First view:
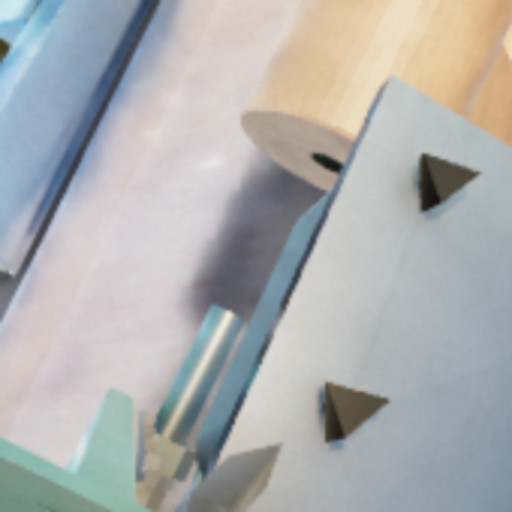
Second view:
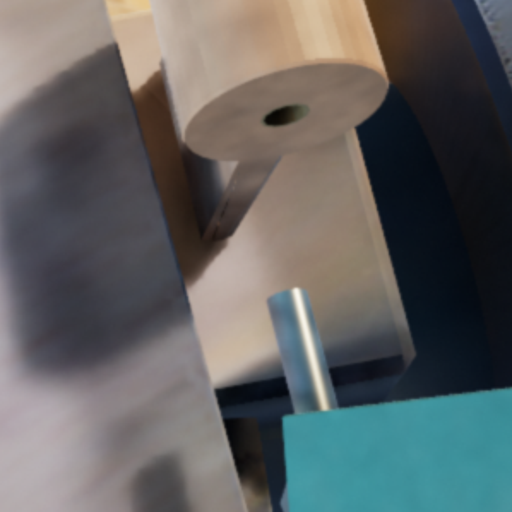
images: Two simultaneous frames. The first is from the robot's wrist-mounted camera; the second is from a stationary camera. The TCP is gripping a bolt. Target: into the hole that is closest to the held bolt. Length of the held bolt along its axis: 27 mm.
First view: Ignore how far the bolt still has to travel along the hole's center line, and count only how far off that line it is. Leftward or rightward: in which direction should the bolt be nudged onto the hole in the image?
Rightward
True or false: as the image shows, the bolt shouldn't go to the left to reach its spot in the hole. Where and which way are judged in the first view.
True
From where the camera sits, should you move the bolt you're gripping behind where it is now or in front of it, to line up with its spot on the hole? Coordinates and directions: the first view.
In front
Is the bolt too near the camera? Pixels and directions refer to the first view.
No
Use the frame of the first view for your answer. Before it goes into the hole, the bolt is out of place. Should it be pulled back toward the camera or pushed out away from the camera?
Pulled back
